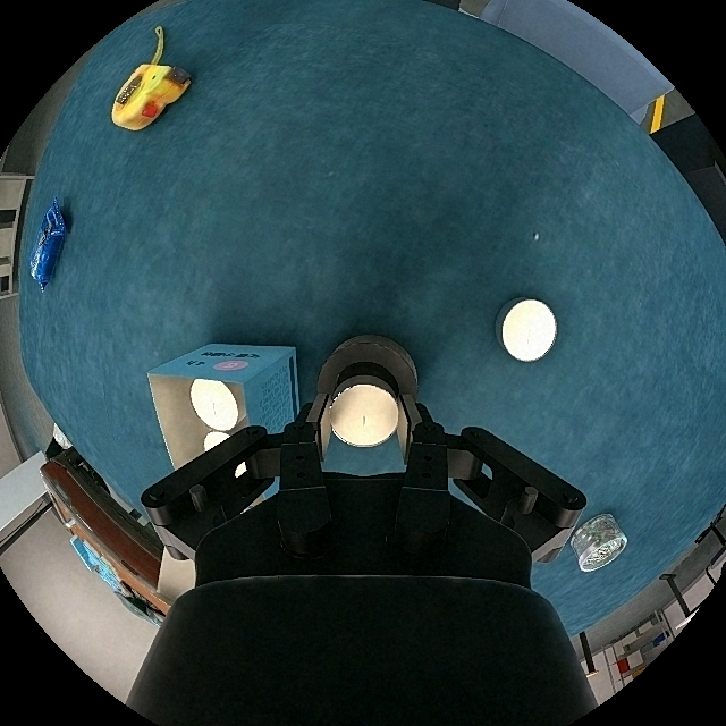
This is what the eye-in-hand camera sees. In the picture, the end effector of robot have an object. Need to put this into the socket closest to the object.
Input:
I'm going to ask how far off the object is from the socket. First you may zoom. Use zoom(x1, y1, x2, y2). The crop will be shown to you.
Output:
zoom(300, 320, 440, 460)
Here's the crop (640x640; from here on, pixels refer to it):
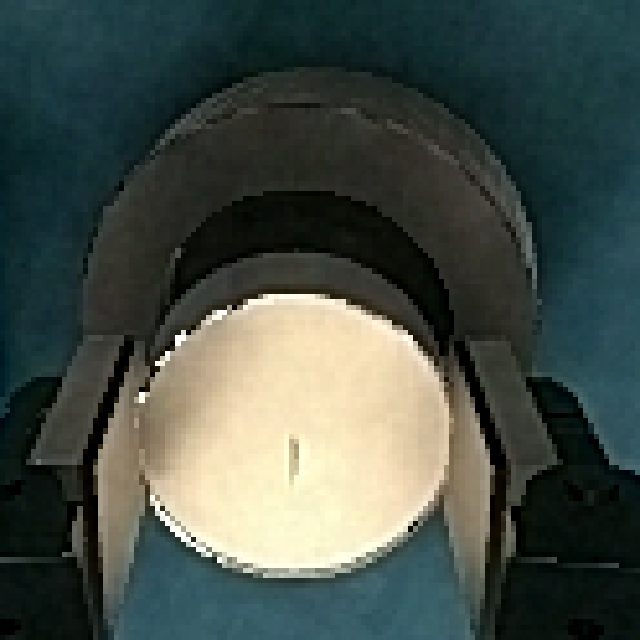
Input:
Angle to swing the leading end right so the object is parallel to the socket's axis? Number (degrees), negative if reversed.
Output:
+8
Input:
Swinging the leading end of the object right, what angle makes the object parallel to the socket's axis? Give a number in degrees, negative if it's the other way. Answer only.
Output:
+8
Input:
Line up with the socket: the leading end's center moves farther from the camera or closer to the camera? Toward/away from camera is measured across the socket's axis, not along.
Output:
closer
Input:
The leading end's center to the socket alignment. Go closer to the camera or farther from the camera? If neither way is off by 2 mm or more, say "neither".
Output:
closer
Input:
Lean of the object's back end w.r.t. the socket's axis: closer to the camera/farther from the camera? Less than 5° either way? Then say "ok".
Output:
ok
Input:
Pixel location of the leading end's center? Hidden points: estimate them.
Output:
(294, 389)
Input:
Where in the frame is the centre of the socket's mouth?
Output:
(303, 332)
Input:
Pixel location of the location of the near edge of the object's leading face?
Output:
(338, 255)
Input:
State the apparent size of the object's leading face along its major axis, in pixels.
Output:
297 px
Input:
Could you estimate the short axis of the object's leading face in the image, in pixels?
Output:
265 px
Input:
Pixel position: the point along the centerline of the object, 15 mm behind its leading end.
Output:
(294, 444)
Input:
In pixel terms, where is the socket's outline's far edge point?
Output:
(262, 456)
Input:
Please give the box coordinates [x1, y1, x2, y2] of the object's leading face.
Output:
[146, 249, 442, 516]
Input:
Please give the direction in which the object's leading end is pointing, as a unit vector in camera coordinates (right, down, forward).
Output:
[0.00, -0.30, 0.95]
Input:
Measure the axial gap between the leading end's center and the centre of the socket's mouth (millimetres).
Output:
8.4 mm
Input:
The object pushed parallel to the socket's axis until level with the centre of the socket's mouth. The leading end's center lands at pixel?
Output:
(303, 362)
